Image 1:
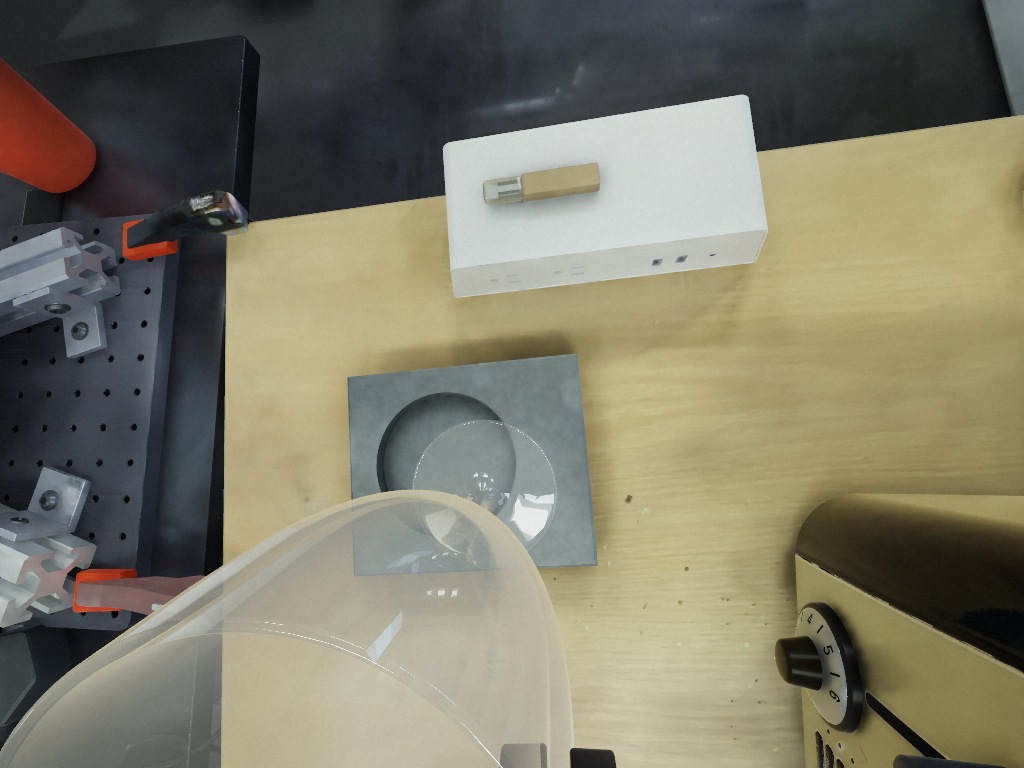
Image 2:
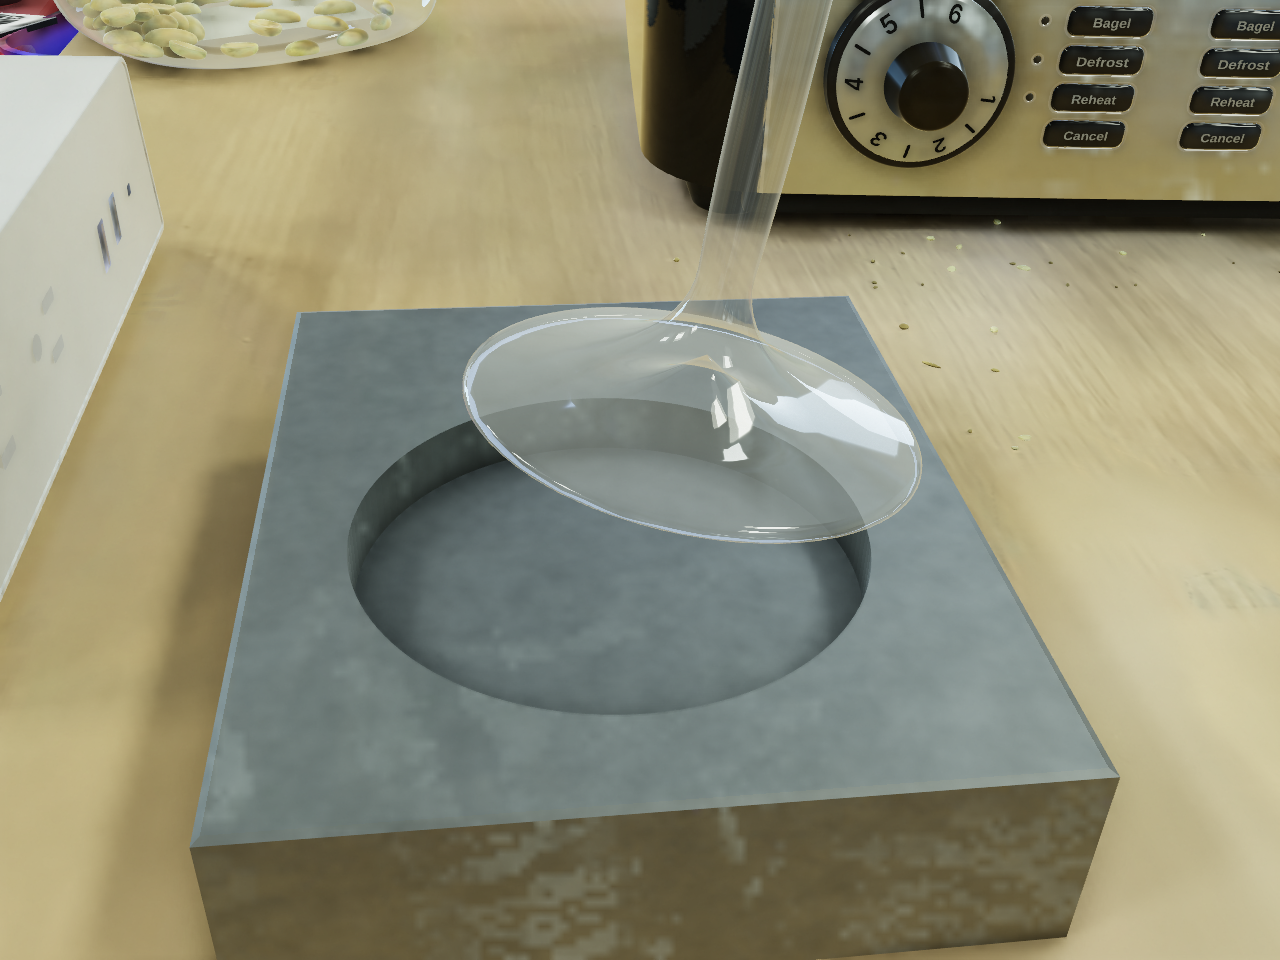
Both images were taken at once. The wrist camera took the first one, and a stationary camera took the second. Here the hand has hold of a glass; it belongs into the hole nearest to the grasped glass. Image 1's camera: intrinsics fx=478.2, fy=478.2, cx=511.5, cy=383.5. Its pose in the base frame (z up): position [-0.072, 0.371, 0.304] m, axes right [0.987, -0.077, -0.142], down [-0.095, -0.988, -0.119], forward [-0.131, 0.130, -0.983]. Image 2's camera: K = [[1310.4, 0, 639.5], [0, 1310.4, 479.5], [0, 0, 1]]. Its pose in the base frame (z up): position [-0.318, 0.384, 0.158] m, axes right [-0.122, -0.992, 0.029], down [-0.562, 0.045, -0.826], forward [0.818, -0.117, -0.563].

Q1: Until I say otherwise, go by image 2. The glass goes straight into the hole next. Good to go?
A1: No. Tilt the glass's tail end 8.7 degrees to the left and 4.2 degrees nearer to the camera, pivoting on its leading end. Move the glass 13 mm to the left and 26 mm nearer to the camera. Then guide it straight in.
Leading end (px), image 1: (484, 491)
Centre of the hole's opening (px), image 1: (444, 463)
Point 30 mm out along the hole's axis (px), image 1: (428, 466)
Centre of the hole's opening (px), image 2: (610, 530)
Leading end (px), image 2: (693, 415)
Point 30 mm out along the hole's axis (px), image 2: (614, 366)
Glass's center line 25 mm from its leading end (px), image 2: (724, 282)
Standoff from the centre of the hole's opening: 7 mm
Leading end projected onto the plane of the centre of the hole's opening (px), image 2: (691, 447)
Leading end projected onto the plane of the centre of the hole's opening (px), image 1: (486, 490)
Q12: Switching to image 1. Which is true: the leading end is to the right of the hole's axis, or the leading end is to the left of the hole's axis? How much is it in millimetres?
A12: 25 mm right
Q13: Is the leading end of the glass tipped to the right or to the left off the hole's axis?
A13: Left
